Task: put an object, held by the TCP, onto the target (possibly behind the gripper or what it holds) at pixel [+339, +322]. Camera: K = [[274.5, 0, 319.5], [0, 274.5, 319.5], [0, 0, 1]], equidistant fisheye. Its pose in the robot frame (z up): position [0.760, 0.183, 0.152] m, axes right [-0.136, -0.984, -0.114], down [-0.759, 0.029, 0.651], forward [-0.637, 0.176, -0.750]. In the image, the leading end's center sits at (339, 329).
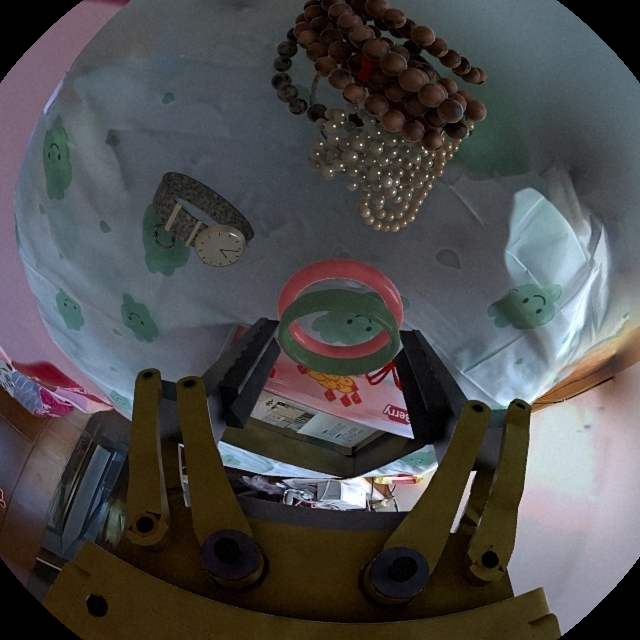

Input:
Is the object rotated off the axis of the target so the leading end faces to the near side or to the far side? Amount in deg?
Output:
10 deg to the near side
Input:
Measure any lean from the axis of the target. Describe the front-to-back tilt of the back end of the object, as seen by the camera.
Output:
Leaning away from the camera
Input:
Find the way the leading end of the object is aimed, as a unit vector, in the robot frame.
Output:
[0.17, -0.04, -0.99]
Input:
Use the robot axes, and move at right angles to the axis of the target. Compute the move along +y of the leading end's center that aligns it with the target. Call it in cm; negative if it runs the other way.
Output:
0.2
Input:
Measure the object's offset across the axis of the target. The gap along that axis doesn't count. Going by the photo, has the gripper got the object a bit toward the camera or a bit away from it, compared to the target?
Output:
A bit toward the camera, 11 mm.
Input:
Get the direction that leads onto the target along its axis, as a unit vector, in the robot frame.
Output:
[0.00, 0.00, -1.00]
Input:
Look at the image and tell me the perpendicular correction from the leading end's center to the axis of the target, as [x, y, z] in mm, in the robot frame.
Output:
[-10.3, 2.2, 0.0]
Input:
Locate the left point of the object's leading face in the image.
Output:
(282, 324)
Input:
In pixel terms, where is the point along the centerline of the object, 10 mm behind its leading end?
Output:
(338, 344)
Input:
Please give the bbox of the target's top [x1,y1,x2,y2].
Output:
[278, 268, 401, 362]
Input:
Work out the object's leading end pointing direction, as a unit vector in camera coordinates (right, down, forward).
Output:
[0.13, -0.77, 0.63]
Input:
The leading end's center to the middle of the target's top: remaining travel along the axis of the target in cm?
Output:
1.8 cm
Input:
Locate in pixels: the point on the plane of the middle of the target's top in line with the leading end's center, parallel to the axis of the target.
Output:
(341, 310)
